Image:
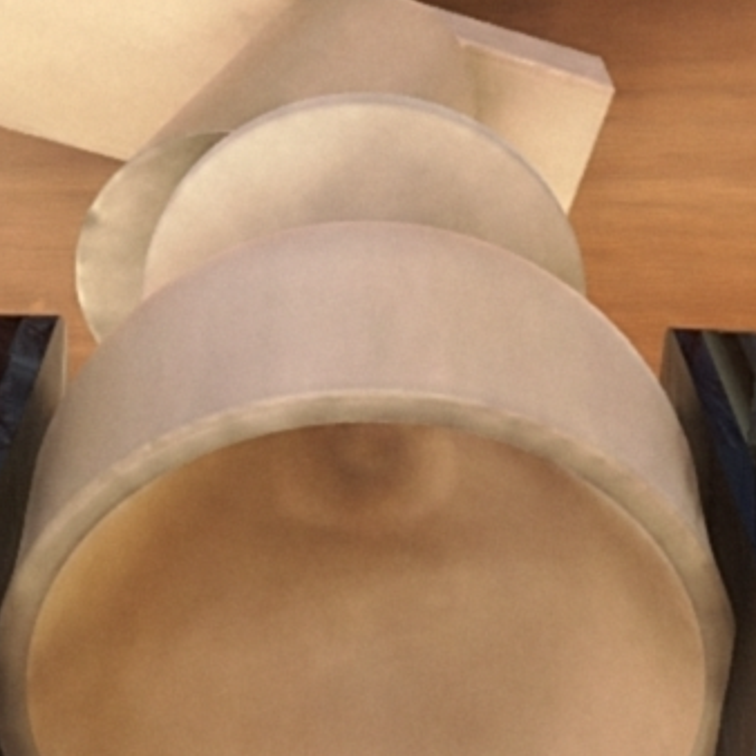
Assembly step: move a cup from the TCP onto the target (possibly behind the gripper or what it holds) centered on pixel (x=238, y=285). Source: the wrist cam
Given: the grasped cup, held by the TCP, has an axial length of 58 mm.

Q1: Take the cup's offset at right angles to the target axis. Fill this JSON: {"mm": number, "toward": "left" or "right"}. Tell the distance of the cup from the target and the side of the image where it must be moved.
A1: {"mm": 12, "toward": "left"}

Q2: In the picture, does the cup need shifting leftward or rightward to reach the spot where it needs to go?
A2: It needs shifting leftward.

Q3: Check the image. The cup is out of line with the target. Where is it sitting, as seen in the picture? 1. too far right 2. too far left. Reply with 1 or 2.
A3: 1
